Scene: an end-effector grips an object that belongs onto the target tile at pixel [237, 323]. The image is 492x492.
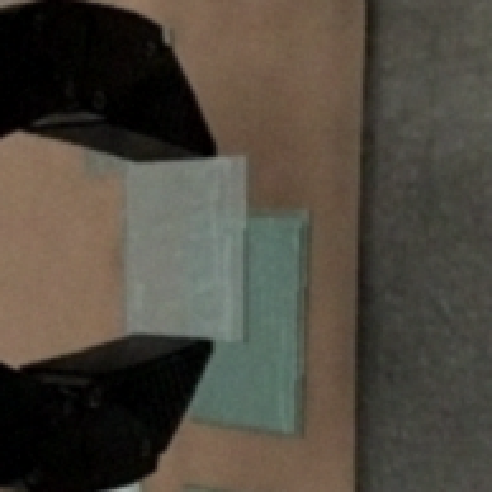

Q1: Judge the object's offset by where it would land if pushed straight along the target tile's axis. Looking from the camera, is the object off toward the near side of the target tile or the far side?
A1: Far side
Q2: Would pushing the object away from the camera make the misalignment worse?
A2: Yes
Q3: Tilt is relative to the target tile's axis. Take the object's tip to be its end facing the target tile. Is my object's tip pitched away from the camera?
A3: Yes.
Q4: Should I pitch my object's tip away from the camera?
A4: No.
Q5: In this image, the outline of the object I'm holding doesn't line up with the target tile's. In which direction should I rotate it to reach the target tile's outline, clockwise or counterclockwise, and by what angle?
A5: Clockwise, 1.8°.
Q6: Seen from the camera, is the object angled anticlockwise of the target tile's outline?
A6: Yes
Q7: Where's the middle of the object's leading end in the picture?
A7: x=184, y=248
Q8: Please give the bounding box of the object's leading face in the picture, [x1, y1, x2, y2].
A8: [127, 156, 251, 340]
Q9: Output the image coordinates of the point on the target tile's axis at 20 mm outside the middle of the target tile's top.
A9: x=206, y=330
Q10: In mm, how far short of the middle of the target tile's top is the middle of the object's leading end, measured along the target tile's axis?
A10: 24.6 mm
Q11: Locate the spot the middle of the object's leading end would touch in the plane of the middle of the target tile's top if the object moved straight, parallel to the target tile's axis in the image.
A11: x=224, y=248
